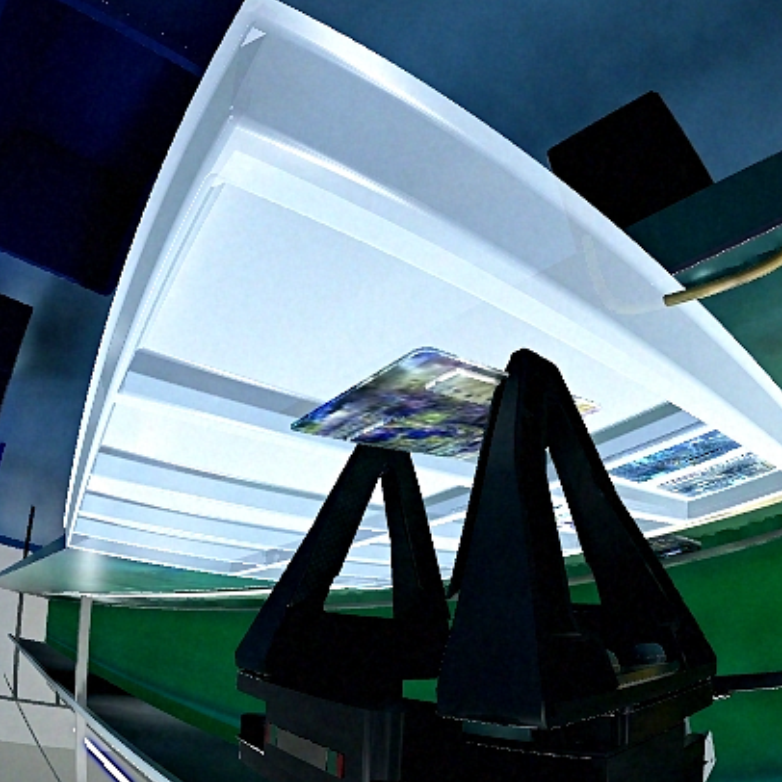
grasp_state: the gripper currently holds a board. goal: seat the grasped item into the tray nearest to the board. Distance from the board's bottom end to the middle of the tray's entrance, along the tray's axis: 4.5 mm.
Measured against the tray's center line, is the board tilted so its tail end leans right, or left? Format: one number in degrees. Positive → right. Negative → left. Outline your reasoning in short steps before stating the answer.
Leading end at (448, 416)
10 mm back along its center line: (451, 453)
If it were straight, that would be at (450, 452)
The difference has a component of 0.7 px right
At about 3.86 px/mm, that's 0.7 / 3.86 = 0.2 mm
Its tail end leans asin(0.2 / 10) = 1° that way, so its leading end points left
So: 1
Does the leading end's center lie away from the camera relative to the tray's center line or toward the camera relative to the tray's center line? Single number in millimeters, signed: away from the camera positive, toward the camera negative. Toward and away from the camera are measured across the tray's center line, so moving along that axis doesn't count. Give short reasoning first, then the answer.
Leading end at (448, 416), tray at (449, 413)
Gap along the axis ≈ 4.5 mm
Pushed straight in, it lands at (447, 401)
Its miss has a component of 11.9 px toward the camera
Scale that way ≈ 1.53 px/mm
Offset = 11.9 / 1.53 = 7.8 mm
So: -7.8
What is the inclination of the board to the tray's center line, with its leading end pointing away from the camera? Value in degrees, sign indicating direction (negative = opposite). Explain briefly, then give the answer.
If it were straight, the board would be seen about 66° from end-on
It's seen about 71° from end-on
Its tail end leans 71 - 66 = 5° away from the camera, so its leading end points toward the camera
So: -5
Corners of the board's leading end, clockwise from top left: (286, 426), (423, 343), (605, 405), (461, 457)
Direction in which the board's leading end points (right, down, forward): [-0.04, -0.92, 0.38]
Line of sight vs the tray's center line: 66 degrees
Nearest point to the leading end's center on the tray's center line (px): (450, 428)
